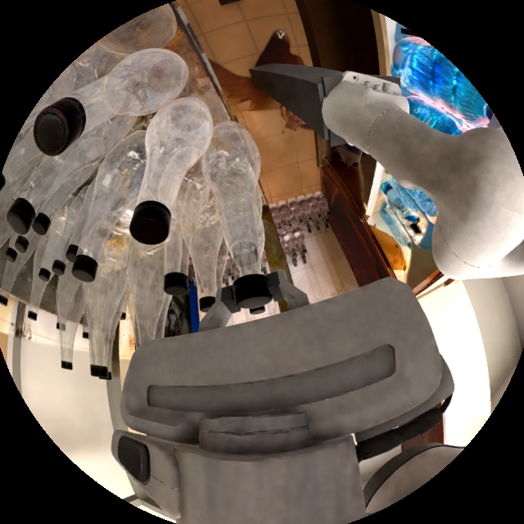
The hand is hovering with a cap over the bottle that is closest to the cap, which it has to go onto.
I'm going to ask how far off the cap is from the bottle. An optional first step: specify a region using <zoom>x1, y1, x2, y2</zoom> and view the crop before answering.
<zoom>170, 230, 290, 350</zoom>
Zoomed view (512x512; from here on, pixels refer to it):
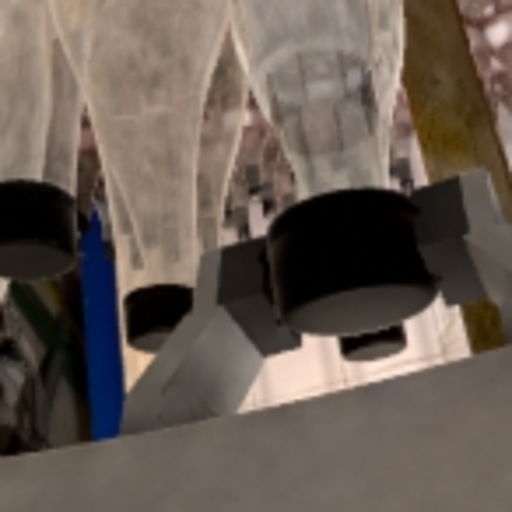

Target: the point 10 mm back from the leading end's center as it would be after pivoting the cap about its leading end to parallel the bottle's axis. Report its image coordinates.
(353, 273)

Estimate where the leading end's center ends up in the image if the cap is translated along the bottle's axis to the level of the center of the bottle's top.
(321, 101)

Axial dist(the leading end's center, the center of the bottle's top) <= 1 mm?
no

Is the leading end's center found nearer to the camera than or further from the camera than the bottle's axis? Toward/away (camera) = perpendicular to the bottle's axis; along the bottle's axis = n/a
nearer

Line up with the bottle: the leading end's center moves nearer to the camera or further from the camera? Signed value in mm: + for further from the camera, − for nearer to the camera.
11.9

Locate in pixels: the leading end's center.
(344, 224)

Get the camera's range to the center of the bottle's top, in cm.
17.8 cm

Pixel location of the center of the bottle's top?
(326, 130)

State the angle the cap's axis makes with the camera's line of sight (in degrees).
65
